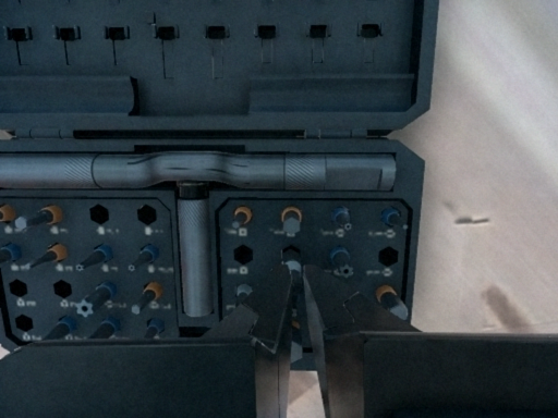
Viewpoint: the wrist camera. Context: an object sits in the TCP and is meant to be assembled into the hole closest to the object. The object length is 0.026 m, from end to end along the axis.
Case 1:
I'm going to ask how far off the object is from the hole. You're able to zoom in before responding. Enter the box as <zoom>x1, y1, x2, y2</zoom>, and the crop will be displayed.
<zoom>230, 210, 340, 320</zoom>
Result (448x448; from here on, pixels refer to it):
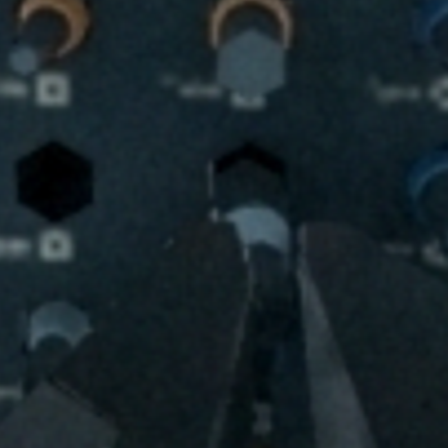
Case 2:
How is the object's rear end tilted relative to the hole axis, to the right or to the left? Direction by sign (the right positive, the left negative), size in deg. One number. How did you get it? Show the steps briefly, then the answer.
Leading end at (245, 192)
20 mm back along its center line: (263, 301)
If it were straight, that would be at (245, 282)
The difference has a component of 17.8 px to the right
At about 13.14 px/mm, that's 17.8 / 13.14 = 1.4 mm
Its rear end leans asin(1.4 / 20) = 4° that way, so its leading end points to the left
Final answer: 4
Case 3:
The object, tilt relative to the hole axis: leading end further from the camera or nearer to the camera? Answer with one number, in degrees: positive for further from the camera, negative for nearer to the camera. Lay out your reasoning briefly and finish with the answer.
If it were straight, the object would be seen about 20° from end-on
It's seen about 25° from end-on
Its rear end leans 25 - 20 = 5° further from the camera, so its leading end points nearer to the camera
Final answer: -5
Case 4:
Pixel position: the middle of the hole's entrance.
(249, 184)
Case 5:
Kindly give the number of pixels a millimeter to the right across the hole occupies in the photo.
10.9
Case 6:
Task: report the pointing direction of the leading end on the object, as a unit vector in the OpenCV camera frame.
[-0.03, -0.27, 0.96]
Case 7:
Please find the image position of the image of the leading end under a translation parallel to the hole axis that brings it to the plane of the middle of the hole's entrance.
(245, 190)
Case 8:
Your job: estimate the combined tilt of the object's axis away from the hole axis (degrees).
6 deg
